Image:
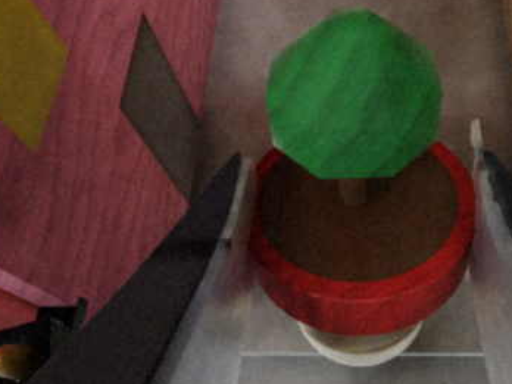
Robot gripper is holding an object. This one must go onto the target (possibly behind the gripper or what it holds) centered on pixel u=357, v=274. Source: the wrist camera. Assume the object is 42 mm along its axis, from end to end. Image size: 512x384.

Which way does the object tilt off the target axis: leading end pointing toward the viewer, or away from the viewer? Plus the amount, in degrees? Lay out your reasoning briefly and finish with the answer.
Leading end at [358, 232]
30 mm back along its center line: [353, 97]
If it were straight, that would be at [353, 146]
The difference has a component of 53.3 px away from the viewer
At about 6.47 px/mm, that's 53.3 / 6.47 = 8.2 mm
Its top leans asin(8.2 / 30) = 16° that way, so its leading end points toward the viewer
=> toward, 16°

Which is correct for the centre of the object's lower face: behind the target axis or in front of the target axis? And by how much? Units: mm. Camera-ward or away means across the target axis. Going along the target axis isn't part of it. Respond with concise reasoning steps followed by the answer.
Leading end at [358, 232], target at [357, 274]
Gap along the axis ≈ 18.5 mm
Pushed straight on, it lands at [360, 265]
Its miss has a component of 8.2 px away from the viewer
Scale that way ≈ 4.86 px/mm
Offset = 8.2 / 4.86 = 1.7 mm
=> behind, 1.7 mm
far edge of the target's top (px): [353, 206]
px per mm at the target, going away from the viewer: 4.9
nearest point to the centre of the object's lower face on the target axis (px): [355, 242]
